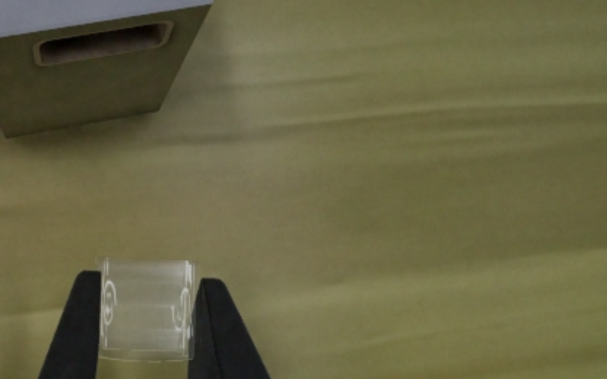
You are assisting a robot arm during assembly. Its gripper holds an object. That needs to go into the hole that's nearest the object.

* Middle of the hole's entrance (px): (103, 44)
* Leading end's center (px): (147, 262)
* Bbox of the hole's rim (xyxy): [38, 21, 169, 65]
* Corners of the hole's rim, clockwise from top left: (38, 42), (169, 21), (160, 45), (41, 65)
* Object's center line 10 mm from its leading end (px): (145, 323)
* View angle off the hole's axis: 72.0 deg
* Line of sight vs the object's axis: 80.1 deg
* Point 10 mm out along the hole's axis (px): (116, 105)
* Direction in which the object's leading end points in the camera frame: [0.02, -0.99, 0.17]
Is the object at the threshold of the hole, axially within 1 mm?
No
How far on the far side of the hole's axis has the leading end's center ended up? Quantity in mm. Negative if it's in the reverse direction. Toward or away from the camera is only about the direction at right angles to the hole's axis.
+0.8
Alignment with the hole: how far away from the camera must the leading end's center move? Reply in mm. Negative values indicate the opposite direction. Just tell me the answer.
-0.8
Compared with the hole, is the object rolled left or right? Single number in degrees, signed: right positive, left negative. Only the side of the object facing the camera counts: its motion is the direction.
-0.5
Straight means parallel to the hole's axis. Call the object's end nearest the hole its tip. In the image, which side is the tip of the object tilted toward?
Right
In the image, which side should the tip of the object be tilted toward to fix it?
Left
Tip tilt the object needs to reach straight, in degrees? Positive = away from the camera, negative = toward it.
-9.5°
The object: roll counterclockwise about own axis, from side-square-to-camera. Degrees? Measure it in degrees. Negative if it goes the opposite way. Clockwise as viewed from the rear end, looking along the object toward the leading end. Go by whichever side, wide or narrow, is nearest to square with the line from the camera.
-4.6
